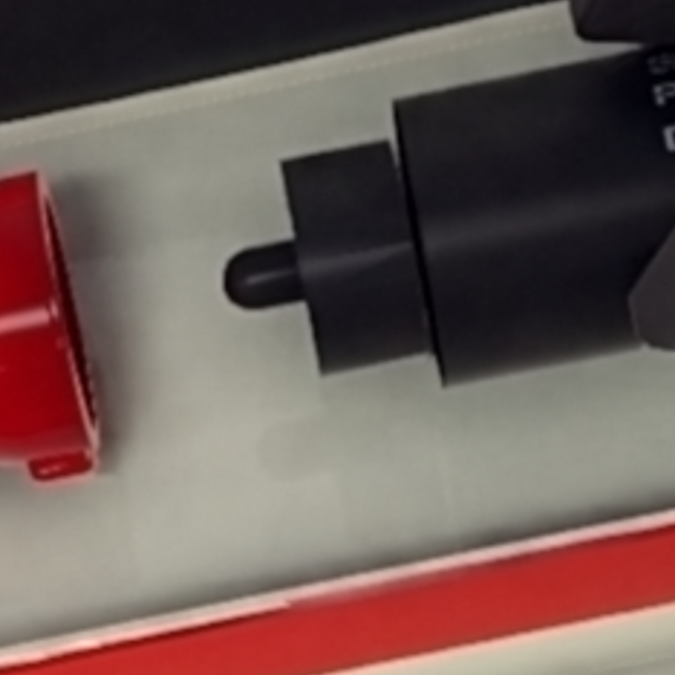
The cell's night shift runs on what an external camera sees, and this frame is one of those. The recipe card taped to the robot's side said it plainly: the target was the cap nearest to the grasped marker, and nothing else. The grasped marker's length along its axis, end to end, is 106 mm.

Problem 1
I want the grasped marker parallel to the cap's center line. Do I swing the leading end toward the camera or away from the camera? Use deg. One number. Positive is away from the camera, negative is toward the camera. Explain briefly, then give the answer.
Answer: If it were straight, the grasped marker would be seen about 89° from end-on
It's seen about 89° from end-on
Its back end leans 89 - 89 = 0°
So: 0

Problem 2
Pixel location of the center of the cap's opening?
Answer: (69, 313)

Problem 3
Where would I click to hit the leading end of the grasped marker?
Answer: (220, 285)

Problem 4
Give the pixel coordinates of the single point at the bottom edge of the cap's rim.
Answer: (94, 432)

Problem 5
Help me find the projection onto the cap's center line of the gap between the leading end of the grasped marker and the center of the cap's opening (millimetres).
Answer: 9.7 mm

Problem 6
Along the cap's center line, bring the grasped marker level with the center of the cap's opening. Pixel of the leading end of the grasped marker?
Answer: (68, 317)

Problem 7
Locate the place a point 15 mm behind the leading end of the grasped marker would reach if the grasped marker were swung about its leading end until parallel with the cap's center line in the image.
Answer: (456, 236)
